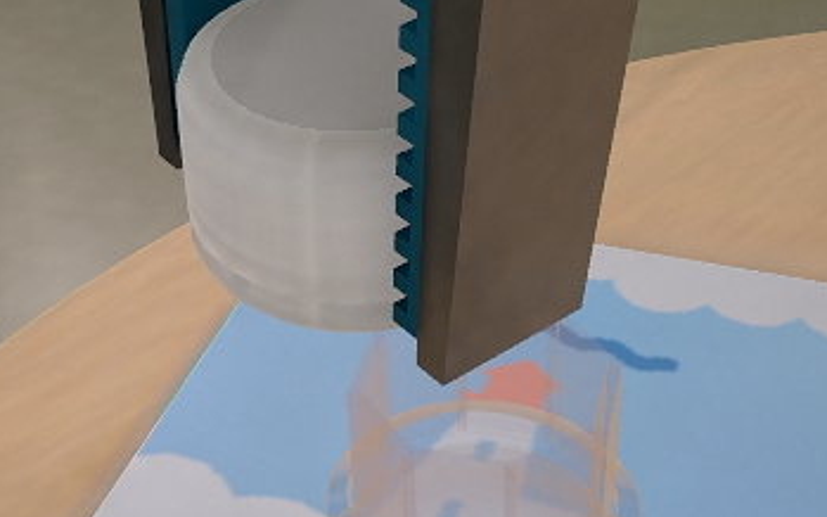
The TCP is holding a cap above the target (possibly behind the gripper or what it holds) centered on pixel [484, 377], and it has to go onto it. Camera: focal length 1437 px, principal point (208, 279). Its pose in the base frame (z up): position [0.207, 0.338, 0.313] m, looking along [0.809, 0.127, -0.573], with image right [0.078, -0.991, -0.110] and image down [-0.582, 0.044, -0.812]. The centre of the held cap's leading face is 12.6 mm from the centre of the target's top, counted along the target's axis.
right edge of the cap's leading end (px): (515, 234)
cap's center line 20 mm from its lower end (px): (352, 65)
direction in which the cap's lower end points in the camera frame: [0.08, 0.76, 0.65]
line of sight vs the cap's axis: 51.0 deg
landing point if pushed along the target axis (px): (361, 333)
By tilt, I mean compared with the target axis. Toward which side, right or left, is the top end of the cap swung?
right
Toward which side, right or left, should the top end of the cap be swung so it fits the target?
left
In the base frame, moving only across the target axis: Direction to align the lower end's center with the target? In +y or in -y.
-y
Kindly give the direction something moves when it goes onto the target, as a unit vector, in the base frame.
[0.00, 0.00, -1.00]
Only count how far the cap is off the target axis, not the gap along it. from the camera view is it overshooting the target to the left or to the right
to the left
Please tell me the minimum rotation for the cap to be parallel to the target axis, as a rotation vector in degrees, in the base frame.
[-2, 5, 0]
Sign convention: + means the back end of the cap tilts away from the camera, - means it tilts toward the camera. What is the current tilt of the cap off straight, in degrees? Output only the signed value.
-5.1
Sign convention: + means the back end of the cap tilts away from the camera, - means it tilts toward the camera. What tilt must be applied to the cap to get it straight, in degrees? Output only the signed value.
+5.1
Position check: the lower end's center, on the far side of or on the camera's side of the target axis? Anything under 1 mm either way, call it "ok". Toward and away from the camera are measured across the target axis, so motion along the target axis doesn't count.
far side
